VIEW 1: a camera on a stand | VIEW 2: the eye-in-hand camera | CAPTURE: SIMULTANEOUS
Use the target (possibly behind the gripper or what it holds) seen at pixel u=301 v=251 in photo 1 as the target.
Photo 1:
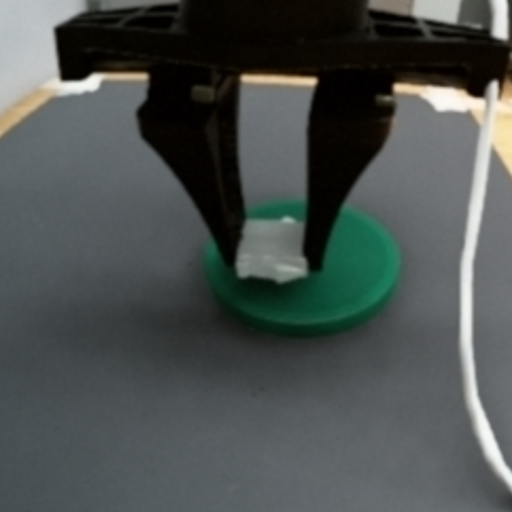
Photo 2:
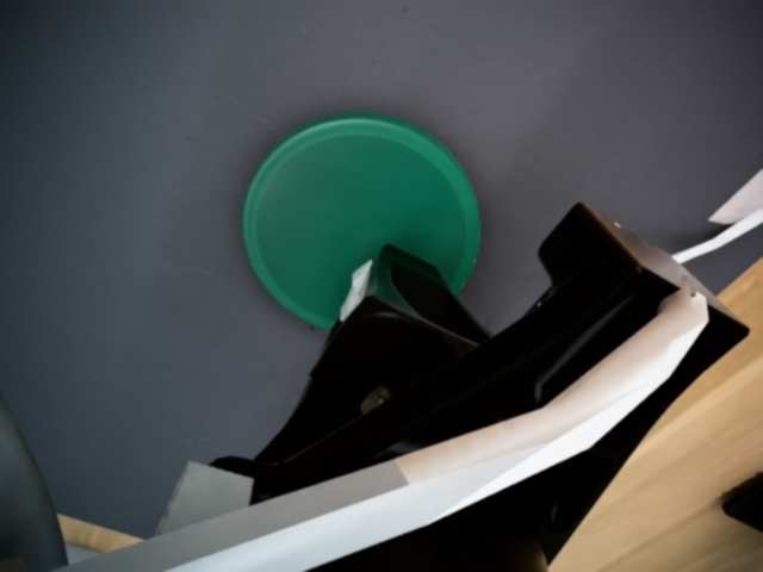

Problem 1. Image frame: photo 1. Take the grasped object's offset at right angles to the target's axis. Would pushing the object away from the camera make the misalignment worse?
No

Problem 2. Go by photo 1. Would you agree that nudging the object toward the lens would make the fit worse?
Yes

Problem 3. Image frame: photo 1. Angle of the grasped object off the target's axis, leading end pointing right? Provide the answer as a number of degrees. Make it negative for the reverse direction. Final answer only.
0

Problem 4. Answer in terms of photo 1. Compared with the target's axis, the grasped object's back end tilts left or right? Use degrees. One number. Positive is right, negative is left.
0

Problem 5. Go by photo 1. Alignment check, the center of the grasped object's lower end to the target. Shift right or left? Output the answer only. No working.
right

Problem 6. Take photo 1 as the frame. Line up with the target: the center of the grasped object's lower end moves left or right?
right

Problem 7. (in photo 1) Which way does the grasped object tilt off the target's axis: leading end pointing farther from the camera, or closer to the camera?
farther
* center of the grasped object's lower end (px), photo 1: (275, 255)
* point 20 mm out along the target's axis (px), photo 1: (301, 213)
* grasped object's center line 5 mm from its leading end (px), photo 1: (275, 246)
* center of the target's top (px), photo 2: (360, 241)
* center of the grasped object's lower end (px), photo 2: (387, 295)
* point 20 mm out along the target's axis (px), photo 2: (356, 269)
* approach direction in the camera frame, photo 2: [0.03, -0.53, 0.85]
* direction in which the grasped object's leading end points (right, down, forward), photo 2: [-0.02, -0.55, 0.83]
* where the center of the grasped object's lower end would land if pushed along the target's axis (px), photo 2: (388, 280)
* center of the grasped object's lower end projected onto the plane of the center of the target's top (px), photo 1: (276, 275)

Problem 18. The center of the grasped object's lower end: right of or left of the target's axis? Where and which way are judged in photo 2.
right

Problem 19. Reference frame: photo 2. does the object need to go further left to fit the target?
yes

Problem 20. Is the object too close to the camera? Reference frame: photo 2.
No.

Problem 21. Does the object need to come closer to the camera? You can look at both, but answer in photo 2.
Yes.
